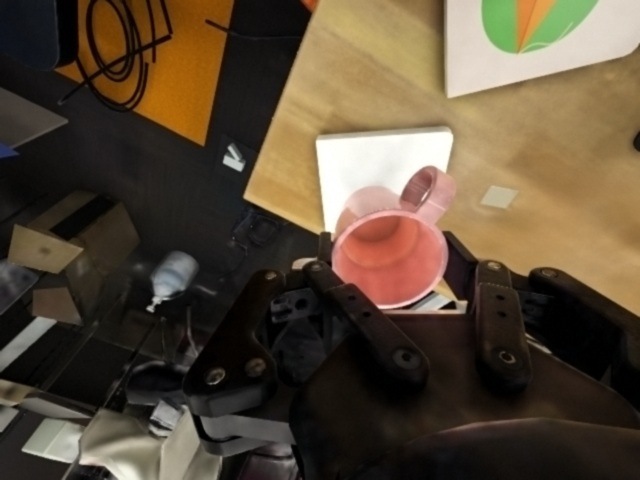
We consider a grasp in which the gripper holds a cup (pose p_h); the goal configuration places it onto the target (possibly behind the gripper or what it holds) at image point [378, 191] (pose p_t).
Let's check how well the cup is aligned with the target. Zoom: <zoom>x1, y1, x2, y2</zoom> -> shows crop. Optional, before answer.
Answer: <zoom>250, 70, 530, 350</zoom>
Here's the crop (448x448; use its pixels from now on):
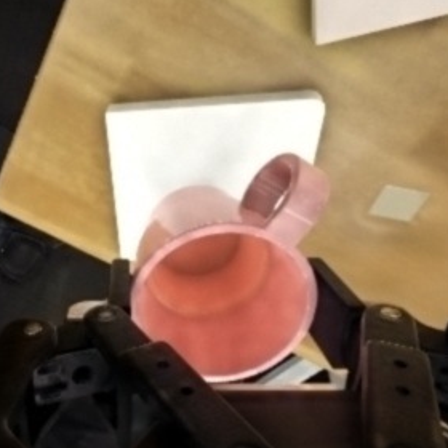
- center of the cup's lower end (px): [195, 233]
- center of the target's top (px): [206, 193]
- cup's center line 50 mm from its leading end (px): [213, 287]
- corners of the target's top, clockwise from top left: [100, 109], [328, 98], [294, 263], [121, 260]
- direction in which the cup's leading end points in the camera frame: [0.03, -0.47, 0.88]
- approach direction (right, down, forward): [0.16, -0.68, 0.72]
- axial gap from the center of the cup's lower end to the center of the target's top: 31.6 mm
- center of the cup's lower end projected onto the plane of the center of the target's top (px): [197, 195]
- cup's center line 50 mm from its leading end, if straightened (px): [191, 314]
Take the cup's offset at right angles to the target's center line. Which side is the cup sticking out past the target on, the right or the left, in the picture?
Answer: left
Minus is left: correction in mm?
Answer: 4.3 mm
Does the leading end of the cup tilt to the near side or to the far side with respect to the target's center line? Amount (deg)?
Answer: far side, 15°
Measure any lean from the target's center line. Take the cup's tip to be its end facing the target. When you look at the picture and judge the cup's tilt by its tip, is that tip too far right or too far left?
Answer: The tip is too far left.
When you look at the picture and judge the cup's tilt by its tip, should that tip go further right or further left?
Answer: The tip should go further right.
